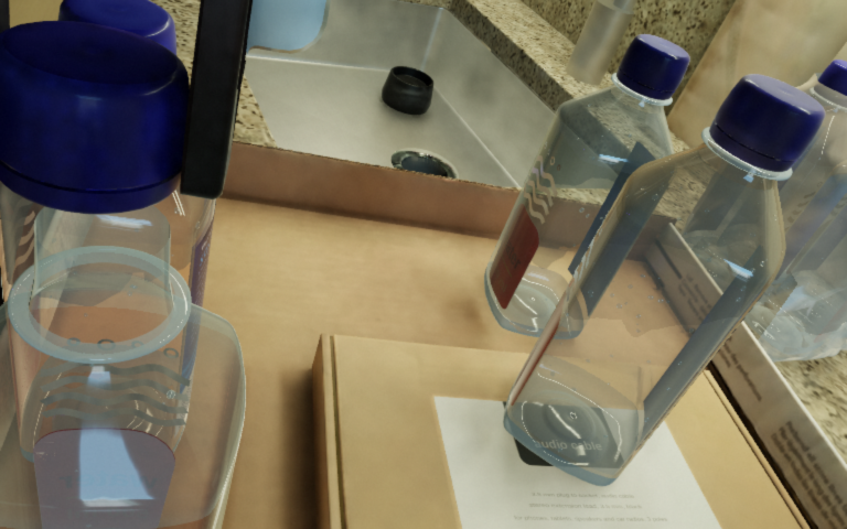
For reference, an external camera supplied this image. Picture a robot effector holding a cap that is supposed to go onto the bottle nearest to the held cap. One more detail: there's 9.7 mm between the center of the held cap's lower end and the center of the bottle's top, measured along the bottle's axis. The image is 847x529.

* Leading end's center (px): (92, 170)
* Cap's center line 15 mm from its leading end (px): (93, 91)
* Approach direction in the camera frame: [-0.28, 0.76, 0.59]
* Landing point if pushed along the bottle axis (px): (92, 213)
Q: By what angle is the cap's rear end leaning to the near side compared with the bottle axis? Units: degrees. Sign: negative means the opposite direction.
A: -4
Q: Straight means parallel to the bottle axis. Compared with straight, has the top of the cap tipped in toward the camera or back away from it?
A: It has tipped 4 degrees back away from the camera.
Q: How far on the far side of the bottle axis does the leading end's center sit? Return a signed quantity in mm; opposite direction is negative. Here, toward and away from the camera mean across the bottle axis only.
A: 4
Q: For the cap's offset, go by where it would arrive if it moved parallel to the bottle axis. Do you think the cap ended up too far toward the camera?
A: No
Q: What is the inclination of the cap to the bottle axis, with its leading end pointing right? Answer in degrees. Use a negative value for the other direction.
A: -1
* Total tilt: 4°
